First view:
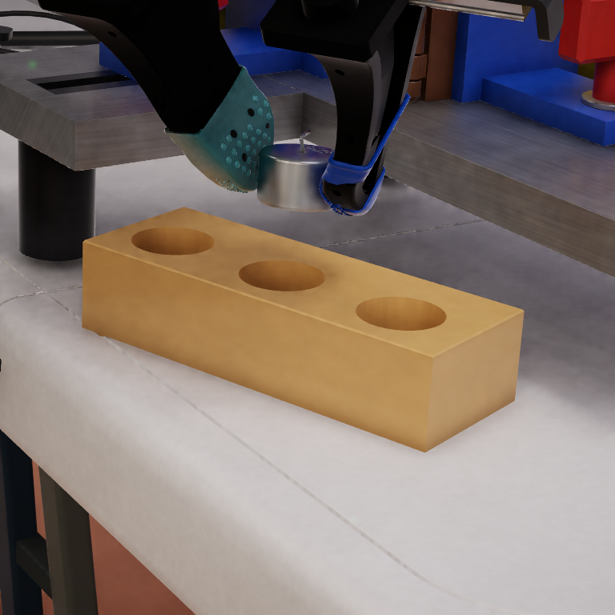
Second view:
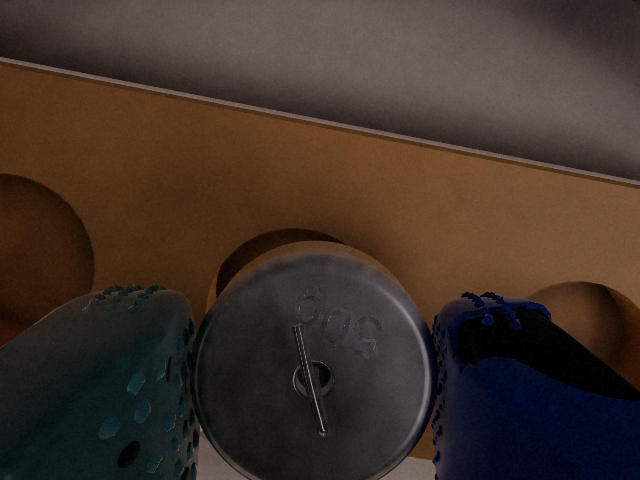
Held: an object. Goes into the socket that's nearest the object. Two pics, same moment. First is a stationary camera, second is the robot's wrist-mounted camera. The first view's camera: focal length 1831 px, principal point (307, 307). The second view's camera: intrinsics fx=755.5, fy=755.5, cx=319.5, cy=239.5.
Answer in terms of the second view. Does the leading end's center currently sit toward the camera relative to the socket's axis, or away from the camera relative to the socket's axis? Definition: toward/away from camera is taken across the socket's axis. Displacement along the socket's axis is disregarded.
Toward
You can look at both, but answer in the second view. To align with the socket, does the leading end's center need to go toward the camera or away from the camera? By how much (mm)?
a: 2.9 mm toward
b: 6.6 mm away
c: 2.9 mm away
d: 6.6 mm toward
c
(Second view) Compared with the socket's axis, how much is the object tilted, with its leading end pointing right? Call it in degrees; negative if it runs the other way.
1
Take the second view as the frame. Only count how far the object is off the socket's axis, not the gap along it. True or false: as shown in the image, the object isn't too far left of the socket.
True
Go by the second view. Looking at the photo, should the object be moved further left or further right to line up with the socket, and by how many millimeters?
Further left, 2.7 mm
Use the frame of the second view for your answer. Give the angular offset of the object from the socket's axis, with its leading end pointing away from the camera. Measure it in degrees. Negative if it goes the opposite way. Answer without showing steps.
5
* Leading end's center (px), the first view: (298, 202)
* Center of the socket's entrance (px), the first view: (282, 275)
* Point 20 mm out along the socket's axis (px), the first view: (285, 210)
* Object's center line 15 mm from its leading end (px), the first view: (302, 151)
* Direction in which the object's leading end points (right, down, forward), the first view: [-0.08, 0.96, 0.28]
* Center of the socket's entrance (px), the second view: (294, 314)
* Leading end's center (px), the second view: (314, 344)
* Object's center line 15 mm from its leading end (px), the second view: (313, 380)
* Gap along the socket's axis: 22.4 mm
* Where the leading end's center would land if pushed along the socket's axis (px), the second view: (312, 295)
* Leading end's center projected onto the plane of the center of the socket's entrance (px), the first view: (294, 274)
